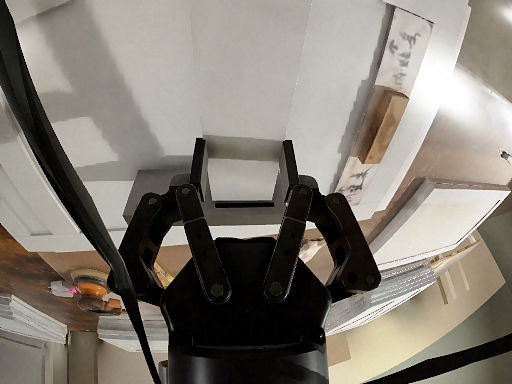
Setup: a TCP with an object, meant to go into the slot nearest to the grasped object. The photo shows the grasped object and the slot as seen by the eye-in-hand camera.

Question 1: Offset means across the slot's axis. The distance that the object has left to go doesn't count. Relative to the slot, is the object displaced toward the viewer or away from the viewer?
Away from the viewer
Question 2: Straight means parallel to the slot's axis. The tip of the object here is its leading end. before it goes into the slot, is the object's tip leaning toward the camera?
no
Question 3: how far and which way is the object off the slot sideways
2.7 mm left
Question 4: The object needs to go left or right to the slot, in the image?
Right
